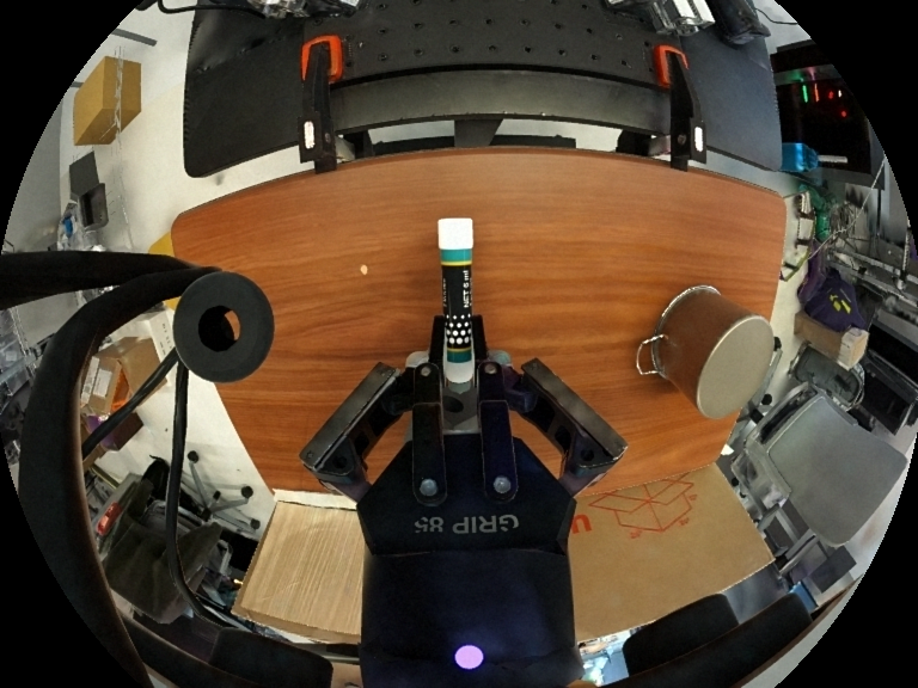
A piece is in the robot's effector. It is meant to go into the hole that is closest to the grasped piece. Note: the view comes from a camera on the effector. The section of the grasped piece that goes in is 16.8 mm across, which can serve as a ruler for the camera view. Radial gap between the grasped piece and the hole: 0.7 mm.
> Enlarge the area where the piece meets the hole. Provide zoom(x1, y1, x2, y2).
zoom(390, 260, 580, 450)
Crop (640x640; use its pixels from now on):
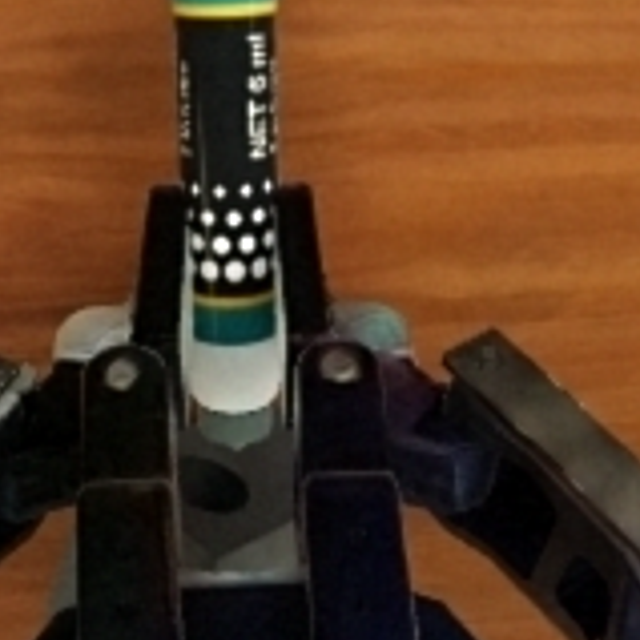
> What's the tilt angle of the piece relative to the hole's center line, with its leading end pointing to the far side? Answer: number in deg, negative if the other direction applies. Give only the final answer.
-1
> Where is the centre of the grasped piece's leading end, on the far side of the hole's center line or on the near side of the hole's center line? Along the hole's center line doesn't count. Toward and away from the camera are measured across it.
Near side
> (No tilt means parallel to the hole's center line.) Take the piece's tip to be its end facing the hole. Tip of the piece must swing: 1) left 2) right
1
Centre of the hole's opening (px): (206, 484)
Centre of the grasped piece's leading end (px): (236, 448)
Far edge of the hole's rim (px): (216, 461)
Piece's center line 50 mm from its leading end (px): (228, 184)
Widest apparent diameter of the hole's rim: 90 px
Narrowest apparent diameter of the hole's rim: 50 px
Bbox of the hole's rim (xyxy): [163, 456, 249, 513]
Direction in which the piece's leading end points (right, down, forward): [0.03, 0.94, 0.35]
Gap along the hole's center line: 17.9 mm
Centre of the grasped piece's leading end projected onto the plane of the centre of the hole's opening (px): (206, 521)
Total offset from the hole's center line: 12.2 mm
